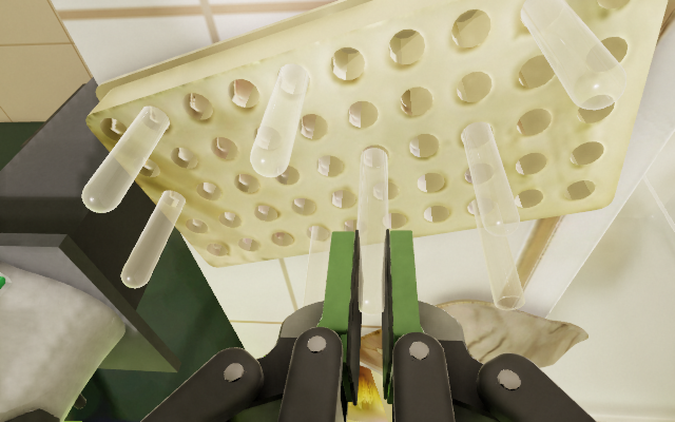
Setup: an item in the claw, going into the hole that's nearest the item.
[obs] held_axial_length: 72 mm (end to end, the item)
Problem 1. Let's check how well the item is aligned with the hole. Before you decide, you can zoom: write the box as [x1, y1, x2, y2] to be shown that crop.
[310, 110, 440, 240]
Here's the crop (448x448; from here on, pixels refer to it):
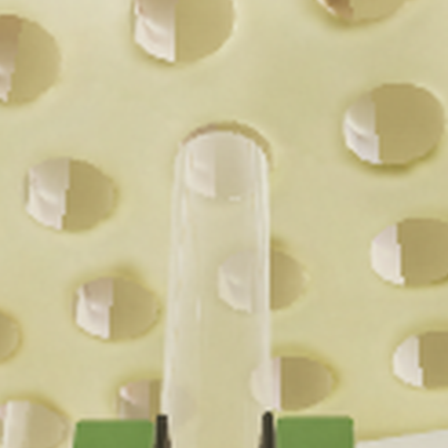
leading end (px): (220, 165)
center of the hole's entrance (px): (224, 160)
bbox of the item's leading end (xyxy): [175, 128, 267, 201]
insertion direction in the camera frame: [0.07, -0.73, 0.68]
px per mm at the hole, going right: 8.0
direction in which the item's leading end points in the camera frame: [0.07, -0.74, 0.67]
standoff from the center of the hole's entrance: 3.4 mm
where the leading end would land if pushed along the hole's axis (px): (221, 148)
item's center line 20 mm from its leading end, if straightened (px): (219, 280)
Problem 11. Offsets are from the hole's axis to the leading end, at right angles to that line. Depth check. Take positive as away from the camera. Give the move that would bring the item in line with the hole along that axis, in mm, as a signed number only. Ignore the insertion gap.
+1.9
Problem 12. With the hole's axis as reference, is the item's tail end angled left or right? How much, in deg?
0°
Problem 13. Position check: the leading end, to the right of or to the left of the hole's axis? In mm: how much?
0.4 mm left
